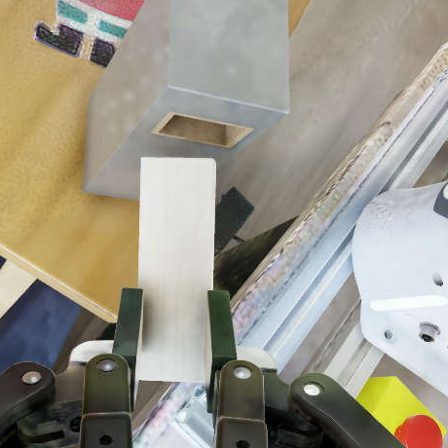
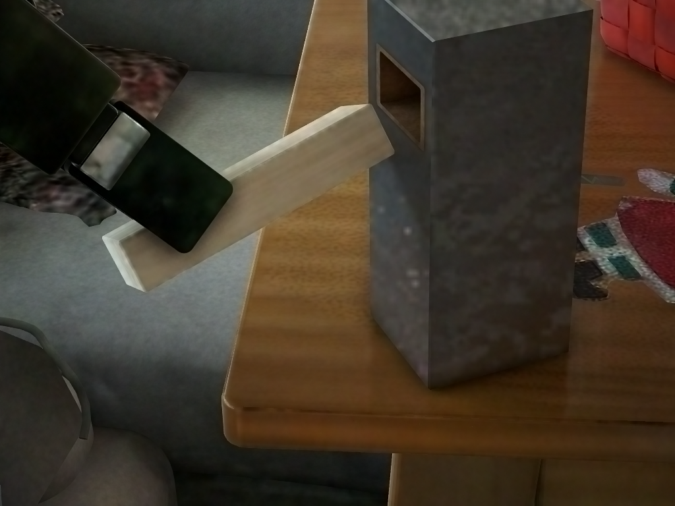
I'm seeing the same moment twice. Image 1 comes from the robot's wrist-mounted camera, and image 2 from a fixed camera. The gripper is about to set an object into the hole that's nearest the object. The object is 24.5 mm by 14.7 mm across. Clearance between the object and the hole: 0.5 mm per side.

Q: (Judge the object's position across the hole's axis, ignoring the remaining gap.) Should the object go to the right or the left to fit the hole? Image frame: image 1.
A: It should go to the right.
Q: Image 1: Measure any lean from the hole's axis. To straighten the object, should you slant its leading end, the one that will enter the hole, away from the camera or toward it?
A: away
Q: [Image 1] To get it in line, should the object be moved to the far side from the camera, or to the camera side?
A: To the camera side, 7.7 mm.
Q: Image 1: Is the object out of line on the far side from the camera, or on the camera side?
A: On the far side from the camera, 7.7 mm.
